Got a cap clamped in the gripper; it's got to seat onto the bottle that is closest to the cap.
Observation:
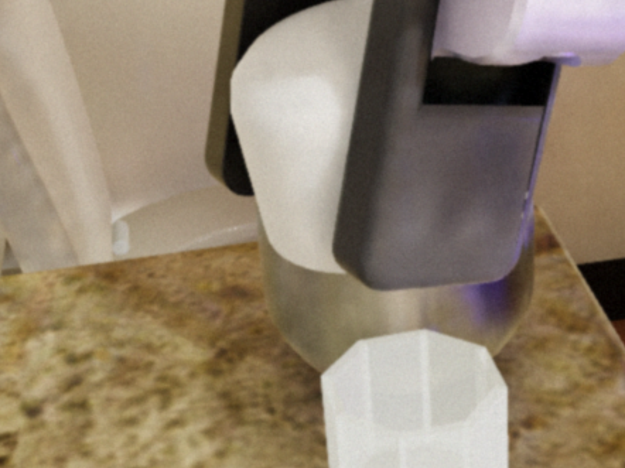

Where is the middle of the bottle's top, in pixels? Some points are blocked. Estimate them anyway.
(411, 381)
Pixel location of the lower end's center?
(379, 204)
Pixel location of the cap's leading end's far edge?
(375, 145)
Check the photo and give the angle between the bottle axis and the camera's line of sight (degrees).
54 degrees
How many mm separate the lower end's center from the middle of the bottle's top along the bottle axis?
22 mm
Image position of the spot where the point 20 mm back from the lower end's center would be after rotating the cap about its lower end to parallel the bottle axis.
(370, 51)
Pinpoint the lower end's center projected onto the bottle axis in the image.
(404, 231)
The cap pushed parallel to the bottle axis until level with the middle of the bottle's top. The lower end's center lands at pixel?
(388, 350)
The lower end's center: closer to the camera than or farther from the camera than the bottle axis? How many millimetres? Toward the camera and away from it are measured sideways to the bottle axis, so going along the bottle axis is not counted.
Farther, 7 mm
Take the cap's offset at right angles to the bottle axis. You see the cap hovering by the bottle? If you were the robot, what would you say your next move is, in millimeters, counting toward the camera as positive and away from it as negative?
+7 mm
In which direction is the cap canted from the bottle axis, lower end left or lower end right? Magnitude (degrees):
Right, 9 degrees
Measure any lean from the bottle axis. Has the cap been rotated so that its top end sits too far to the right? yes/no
no
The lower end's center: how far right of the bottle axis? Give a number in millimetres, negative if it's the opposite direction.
-3
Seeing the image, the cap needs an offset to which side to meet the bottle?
The right
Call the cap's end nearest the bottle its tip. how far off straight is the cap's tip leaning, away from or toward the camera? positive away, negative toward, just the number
+4°
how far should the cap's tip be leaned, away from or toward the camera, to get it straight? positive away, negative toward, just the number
-4°
